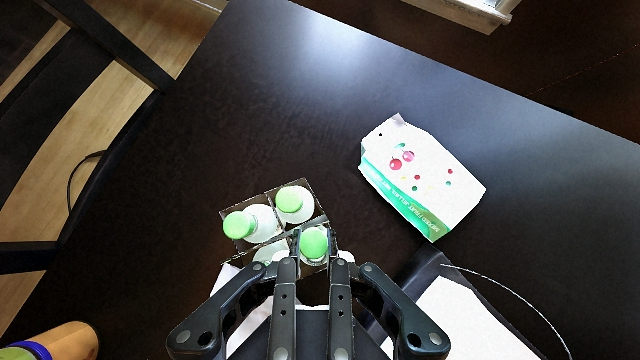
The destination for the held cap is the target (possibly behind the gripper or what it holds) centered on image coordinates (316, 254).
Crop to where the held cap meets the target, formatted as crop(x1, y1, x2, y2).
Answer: crop(240, 200, 340, 300)
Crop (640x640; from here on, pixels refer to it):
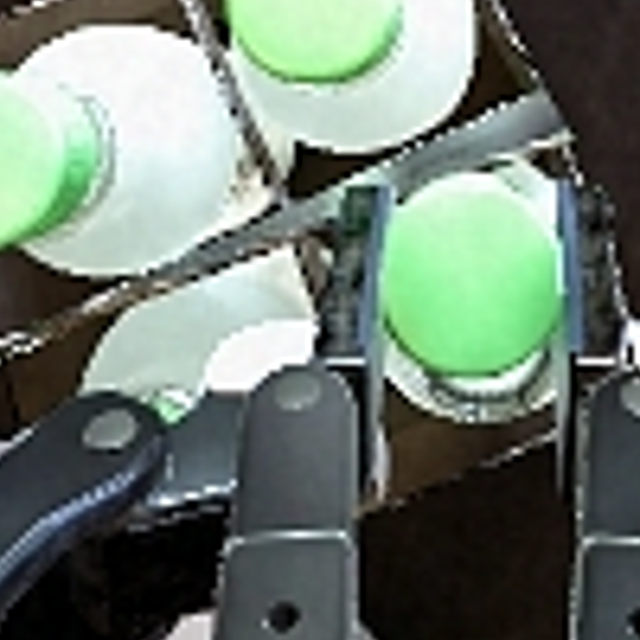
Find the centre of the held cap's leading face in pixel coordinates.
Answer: (471, 265)
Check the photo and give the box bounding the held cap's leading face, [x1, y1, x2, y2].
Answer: [381, 173, 560, 360]
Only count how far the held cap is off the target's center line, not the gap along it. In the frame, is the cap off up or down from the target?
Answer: up
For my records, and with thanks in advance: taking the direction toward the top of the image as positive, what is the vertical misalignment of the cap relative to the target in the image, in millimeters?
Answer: +12 mm
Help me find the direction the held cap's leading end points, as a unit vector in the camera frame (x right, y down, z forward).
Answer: [-0.03, 0.20, 0.98]
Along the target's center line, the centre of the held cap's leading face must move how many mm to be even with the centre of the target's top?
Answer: Can't tell exactly when looking along the axis: probably 0 to 9 mm. A side view would help.
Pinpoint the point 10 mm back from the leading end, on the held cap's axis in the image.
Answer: (471, 272)
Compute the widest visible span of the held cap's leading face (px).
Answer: 187
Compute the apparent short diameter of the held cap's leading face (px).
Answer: 178
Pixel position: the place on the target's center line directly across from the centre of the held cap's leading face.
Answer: (486, 356)
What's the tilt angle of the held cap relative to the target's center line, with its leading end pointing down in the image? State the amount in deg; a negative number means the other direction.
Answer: 1
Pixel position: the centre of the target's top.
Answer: (486, 351)
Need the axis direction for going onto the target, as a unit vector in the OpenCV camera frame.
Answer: [-0.03, 0.18, 0.98]
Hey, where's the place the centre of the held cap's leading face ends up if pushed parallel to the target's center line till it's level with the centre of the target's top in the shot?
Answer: (471, 262)
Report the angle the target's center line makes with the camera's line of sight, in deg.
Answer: 10
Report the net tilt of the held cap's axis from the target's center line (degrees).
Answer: 1
